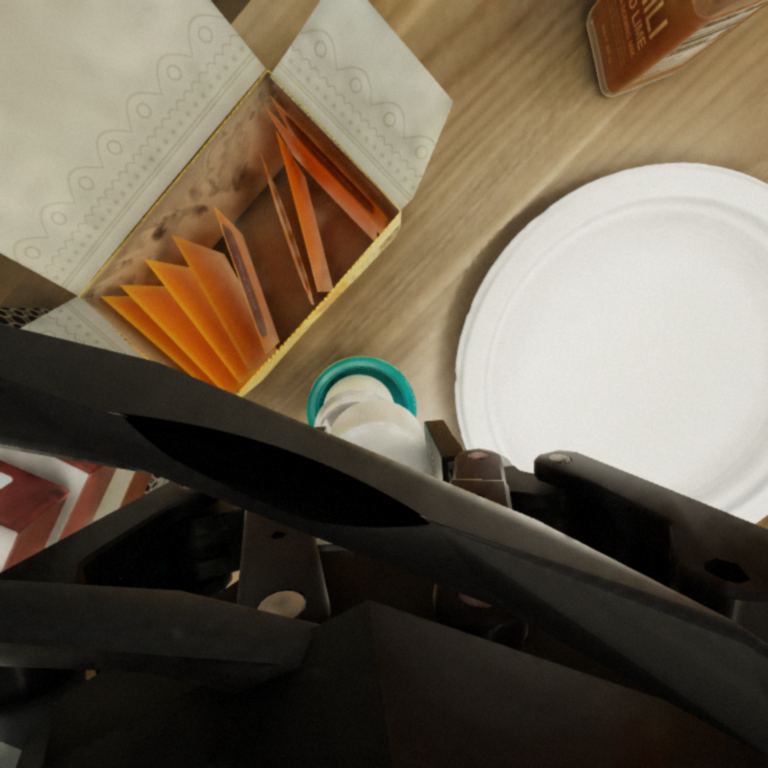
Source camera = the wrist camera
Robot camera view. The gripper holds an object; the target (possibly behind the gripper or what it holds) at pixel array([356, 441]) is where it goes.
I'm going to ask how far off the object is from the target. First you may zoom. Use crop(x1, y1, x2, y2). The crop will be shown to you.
crop(290, 360, 520, 590)
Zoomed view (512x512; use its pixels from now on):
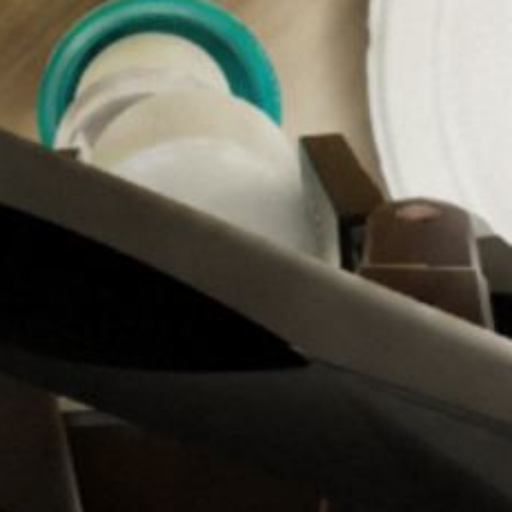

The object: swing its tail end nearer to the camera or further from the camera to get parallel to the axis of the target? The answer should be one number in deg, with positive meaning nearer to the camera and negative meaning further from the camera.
7

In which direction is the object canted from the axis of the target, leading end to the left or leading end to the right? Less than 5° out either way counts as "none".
none

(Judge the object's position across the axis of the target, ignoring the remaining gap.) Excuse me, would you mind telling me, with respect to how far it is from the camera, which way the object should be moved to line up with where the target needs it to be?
Farther from the camera

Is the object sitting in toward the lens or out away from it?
in

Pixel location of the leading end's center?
(192, 188)

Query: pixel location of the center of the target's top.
(147, 182)

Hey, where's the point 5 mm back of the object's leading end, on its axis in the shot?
(193, 203)

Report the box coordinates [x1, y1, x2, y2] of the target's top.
[56, 92, 239, 268]

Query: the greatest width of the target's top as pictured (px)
184 px

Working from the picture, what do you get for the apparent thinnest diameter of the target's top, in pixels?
175 px

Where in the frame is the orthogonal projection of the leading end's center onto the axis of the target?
(145, 202)

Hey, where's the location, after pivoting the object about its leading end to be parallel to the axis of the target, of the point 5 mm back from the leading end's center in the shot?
(192, 199)

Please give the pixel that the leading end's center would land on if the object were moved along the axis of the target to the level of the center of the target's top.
(191, 169)
